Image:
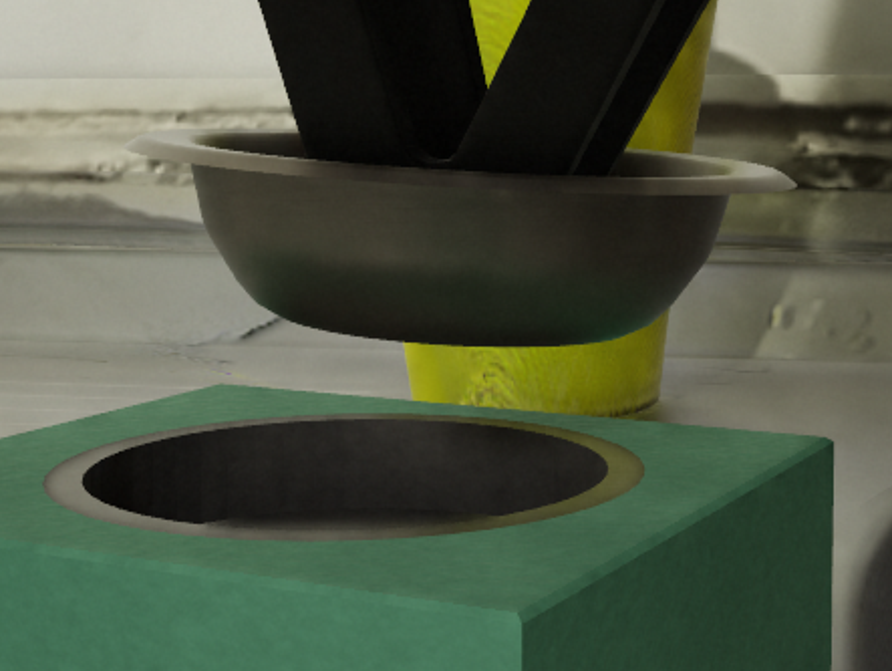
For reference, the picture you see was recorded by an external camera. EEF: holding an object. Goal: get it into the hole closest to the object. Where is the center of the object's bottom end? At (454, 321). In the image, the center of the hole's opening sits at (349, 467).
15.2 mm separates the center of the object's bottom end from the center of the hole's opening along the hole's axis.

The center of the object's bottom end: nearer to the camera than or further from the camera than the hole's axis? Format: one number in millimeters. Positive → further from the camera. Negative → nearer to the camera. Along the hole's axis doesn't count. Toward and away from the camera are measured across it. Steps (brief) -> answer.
Lower end at (454, 321), hole at (349, 467)
Gap along the axis ≈ 15.2 mm
Pushed straight in, it lands at (455, 463)
Its miss has a component of 2.0 px further from the camera
Scale that way ≈ 1.97 px/mm
Offset = 2.0 / 1.97 = 1.0 mm
Answer: 1.0
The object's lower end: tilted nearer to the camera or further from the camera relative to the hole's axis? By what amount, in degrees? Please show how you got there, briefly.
If it were straight, the object would be seen about 82° from end-on
It's seen about 81° from end-on
Its top leans 82 - 81 = 1° nearer to the camera, so its lower end points further from the camera
Answer: further, 1°
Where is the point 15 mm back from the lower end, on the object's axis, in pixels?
(462, 179)
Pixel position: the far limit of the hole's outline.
(355, 419)
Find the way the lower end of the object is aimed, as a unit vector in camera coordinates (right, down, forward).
[-0.06, 0.99, 0.10]
